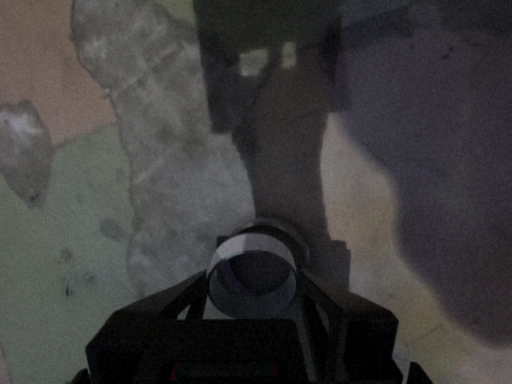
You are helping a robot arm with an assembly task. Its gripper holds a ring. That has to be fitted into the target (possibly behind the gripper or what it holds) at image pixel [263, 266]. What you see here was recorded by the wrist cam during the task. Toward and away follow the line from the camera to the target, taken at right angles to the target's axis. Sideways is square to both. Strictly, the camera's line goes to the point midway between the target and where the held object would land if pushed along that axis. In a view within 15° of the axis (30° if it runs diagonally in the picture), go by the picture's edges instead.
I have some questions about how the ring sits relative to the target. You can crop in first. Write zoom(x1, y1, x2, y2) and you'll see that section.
zoom(150, 170, 340, 360)
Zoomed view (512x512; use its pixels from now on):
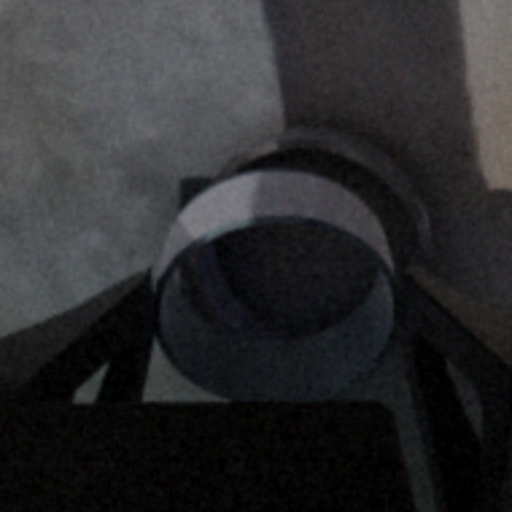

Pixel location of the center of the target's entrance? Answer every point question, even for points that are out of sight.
(306, 259)

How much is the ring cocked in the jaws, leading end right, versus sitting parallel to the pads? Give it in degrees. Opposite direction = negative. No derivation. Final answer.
0

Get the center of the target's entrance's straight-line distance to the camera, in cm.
19.7 cm

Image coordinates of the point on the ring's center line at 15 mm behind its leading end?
(277, 303)

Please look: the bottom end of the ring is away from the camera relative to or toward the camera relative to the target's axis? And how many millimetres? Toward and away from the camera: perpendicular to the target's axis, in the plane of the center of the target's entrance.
3.7 mm toward

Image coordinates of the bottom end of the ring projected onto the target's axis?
(298, 285)

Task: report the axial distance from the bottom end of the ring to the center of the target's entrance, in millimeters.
16.6

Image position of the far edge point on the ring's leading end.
(240, 341)

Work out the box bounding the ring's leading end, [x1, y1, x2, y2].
[164, 167, 387, 345]

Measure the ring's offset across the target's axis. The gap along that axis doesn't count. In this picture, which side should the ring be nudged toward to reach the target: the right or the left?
It should be nudged toward the right.

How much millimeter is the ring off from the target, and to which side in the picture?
7.7 mm to the left

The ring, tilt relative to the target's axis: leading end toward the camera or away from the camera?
Toward

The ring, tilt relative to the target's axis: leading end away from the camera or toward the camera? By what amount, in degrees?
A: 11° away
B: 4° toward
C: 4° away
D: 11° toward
D

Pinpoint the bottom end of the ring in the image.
(276, 262)

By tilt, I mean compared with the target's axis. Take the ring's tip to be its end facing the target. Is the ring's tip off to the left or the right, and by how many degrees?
The left, 16°

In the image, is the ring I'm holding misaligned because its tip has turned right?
No

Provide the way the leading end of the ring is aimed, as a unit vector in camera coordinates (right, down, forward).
[-0.03, -0.39, 0.92]

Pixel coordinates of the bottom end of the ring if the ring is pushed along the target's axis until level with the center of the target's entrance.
(287, 238)
